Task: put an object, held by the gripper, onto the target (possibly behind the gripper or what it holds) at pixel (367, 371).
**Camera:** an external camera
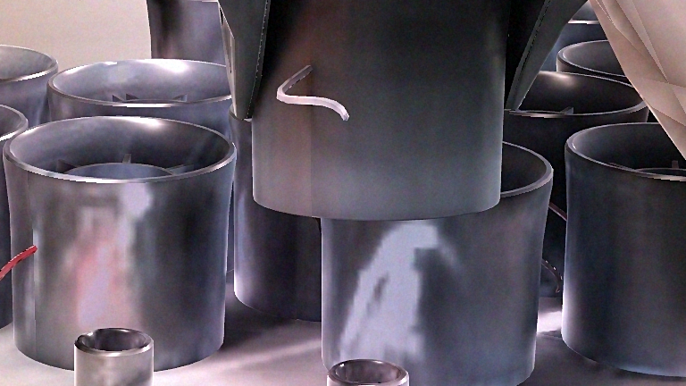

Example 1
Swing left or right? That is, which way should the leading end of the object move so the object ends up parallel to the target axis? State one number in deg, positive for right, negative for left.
-1
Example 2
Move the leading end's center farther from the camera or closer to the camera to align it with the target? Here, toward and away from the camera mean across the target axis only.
Farther
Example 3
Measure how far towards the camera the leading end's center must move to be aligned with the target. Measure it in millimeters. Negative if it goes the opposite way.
-5.7
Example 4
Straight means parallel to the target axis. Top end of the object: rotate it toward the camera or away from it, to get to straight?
Toward
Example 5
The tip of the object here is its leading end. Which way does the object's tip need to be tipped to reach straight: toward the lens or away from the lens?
Away from the lens, by 6°.
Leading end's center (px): [376, 197]
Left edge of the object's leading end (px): [252, 196]
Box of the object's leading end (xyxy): [253, 177, 499, 221]
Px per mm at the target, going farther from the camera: 1.6
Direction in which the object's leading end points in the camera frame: [-0.01, 0.98, 0.18]
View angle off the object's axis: 80 deg
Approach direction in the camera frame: [-0.03, 0.96, 0.28]
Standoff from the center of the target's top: 41.3 mm
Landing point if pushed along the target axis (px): [370, 381]
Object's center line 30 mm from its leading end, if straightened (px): [381, 59]
